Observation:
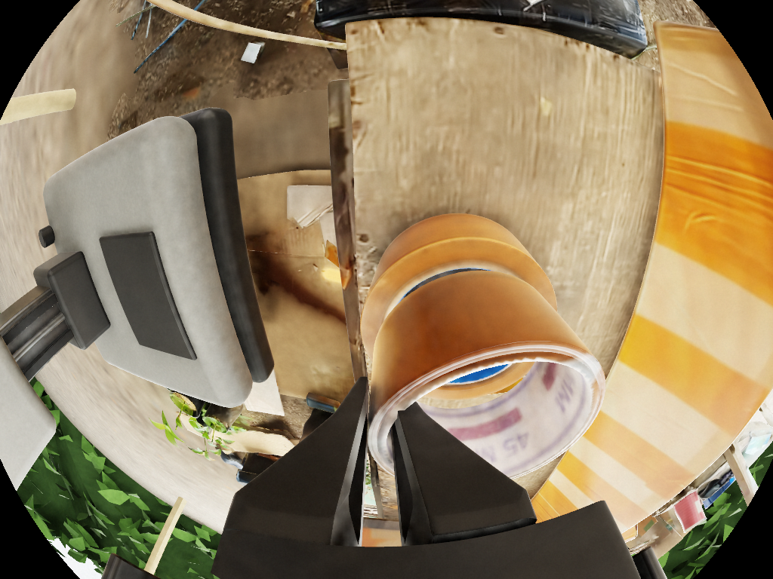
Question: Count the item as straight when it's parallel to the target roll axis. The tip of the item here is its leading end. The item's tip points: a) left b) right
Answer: a
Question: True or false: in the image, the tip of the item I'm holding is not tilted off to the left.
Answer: False
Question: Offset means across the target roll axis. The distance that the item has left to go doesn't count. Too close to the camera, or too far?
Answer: Too close.
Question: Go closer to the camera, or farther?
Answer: Farther.
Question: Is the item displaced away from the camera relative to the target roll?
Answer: No
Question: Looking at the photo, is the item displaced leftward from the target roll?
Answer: No
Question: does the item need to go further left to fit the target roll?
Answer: yes
